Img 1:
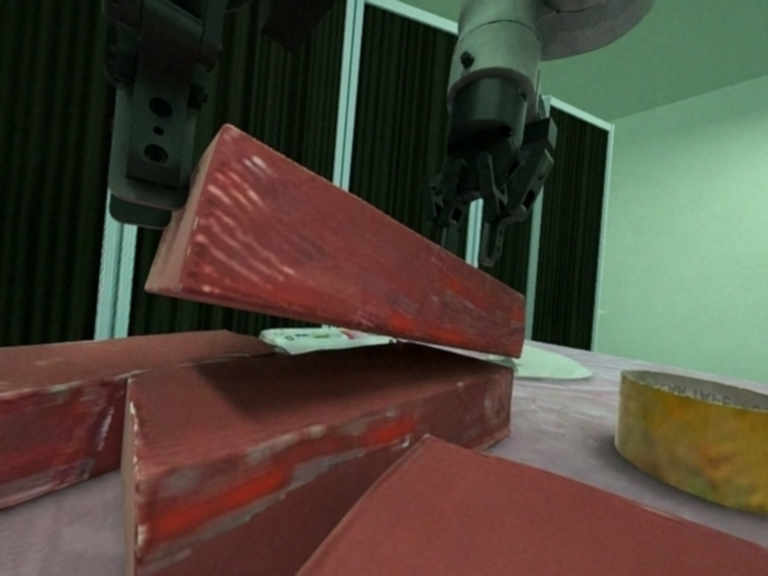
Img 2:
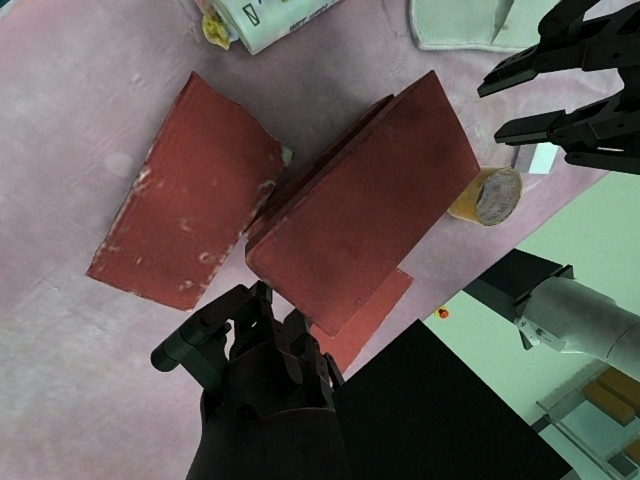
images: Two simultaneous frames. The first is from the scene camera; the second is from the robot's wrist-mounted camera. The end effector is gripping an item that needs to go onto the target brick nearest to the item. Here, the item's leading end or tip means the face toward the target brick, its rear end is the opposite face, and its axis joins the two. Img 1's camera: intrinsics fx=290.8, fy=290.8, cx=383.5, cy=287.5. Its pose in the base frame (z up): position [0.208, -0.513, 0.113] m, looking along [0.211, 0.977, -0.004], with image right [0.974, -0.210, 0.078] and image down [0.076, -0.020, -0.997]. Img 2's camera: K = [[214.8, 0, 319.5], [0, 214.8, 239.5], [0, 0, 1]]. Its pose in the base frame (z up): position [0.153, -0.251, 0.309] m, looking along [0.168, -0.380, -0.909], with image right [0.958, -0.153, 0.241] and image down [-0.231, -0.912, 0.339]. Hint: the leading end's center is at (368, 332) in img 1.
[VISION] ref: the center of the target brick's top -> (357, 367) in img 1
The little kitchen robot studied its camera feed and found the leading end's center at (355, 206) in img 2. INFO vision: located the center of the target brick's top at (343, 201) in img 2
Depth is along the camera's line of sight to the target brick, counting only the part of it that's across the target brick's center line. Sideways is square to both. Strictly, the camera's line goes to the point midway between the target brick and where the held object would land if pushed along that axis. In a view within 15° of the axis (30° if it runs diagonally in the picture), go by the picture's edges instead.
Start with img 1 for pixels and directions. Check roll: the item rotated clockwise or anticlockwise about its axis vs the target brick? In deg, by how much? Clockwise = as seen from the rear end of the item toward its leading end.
1° anticlockwise
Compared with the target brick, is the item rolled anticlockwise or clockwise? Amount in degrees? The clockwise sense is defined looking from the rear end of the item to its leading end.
1° anticlockwise
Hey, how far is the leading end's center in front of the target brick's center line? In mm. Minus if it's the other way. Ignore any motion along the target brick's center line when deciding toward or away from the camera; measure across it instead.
1.2
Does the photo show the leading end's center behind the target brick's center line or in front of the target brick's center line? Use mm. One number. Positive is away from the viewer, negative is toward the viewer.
-1.2
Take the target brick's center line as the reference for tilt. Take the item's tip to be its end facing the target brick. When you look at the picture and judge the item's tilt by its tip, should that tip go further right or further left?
The tip should go further right.
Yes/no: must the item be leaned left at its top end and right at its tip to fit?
yes
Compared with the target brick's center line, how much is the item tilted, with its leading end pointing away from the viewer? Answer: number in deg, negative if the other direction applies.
-10
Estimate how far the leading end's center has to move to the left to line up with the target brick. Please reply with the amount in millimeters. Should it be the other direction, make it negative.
5.7
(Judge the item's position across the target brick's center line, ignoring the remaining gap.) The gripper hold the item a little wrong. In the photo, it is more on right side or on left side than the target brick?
Right side
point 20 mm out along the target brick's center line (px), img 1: (359, 338)
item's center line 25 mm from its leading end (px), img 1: (375, 296)
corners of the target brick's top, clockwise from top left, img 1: (127, 367), (410, 340), (517, 367), (136, 483)
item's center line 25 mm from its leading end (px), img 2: (367, 206)
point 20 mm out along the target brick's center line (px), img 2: (349, 204)
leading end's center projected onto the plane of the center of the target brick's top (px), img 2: (348, 202)
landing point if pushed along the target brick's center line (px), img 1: (365, 368)
